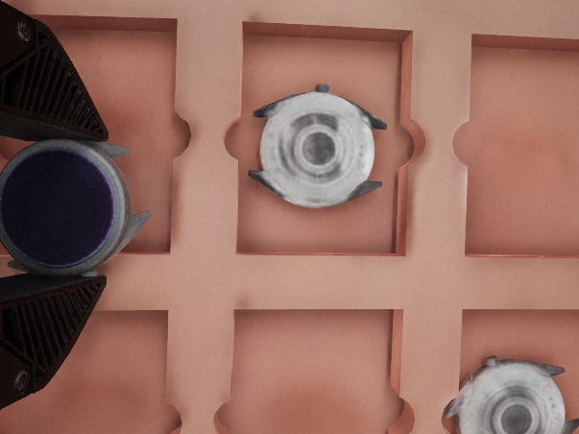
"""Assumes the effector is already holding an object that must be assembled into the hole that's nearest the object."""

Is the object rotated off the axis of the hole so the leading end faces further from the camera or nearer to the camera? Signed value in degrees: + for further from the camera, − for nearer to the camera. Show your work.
If it were straight, the object would be seen about 17° from end-on
It's seen about 24° from end-on
Its back end leans 24 - 17 = 7° further from the camera, so its leading end points nearer to the camera
=> -7
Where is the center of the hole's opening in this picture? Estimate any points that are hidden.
[84, 136]
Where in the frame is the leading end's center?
[71, 208]
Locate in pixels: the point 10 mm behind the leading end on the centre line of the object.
[57, 207]
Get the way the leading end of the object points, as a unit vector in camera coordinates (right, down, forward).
[0.05, -0.02, 1.00]
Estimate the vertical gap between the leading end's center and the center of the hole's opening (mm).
11.9 mm
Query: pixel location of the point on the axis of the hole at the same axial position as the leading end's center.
[73, 131]
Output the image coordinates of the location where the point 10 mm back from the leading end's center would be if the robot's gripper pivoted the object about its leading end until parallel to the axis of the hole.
[61, 208]
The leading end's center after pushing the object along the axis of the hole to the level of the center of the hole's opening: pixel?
[82, 208]
